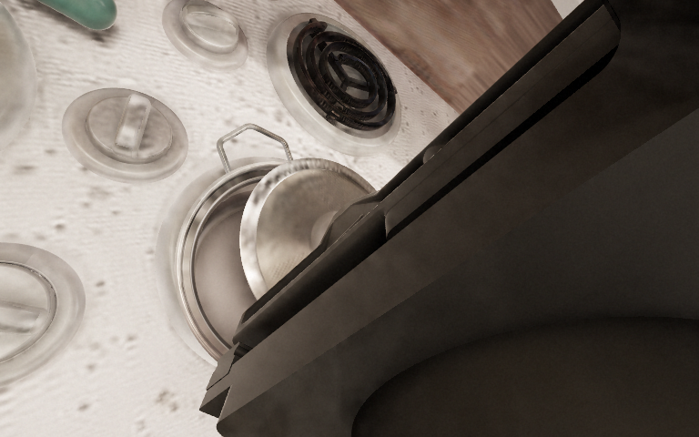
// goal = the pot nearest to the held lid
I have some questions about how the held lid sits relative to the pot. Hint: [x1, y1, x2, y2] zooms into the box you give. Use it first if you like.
[90, 7, 520, 437]
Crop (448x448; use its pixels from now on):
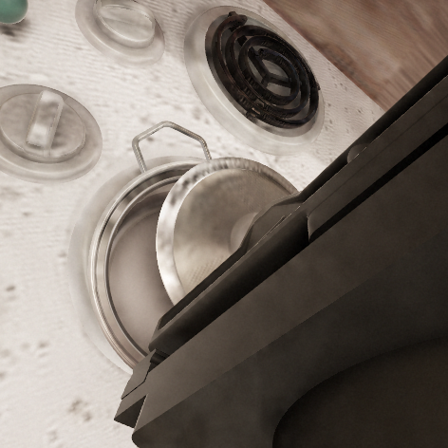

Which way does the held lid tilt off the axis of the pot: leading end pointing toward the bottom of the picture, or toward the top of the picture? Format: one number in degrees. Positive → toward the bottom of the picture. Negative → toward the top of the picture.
-1

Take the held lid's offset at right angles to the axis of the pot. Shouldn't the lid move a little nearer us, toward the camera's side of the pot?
Yes

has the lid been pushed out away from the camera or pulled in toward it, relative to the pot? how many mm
pushed out away from the camera, 20.6 mm

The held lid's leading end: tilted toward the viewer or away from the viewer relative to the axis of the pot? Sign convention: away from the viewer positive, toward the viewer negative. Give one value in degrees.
0
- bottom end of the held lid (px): (256, 248)
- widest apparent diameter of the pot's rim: 228 px
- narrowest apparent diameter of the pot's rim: 205 px
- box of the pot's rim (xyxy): [96, 164, 303, 390]
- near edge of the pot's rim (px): (103, 317)
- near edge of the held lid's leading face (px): (164, 288)
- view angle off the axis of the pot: 30°
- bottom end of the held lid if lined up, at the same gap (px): (221, 264)
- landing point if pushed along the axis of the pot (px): (253, 249)
